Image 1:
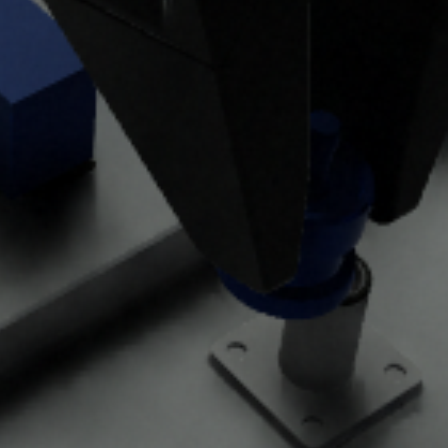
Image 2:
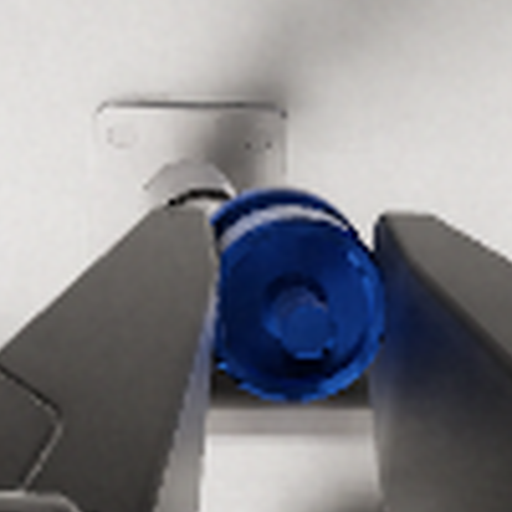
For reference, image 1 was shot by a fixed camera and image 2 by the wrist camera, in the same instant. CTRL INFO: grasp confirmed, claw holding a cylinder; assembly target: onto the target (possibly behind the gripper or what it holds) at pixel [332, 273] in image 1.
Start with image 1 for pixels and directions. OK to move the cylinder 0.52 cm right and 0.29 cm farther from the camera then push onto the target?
Not yet. Swing the cylinder's tail end 5 degrees left, pivoting on its leading end. Then make that move, and guide it straight on.
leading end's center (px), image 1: (282, 267)
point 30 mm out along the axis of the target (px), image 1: (371, 66)
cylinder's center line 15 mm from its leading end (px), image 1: (310, 171)
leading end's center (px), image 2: (275, 274)
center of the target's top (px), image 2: (204, 240)
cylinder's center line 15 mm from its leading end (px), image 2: (296, 311)
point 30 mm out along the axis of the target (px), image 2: (251, 345)
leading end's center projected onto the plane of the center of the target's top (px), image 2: (270, 267)
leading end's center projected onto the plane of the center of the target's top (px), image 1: (279, 283)
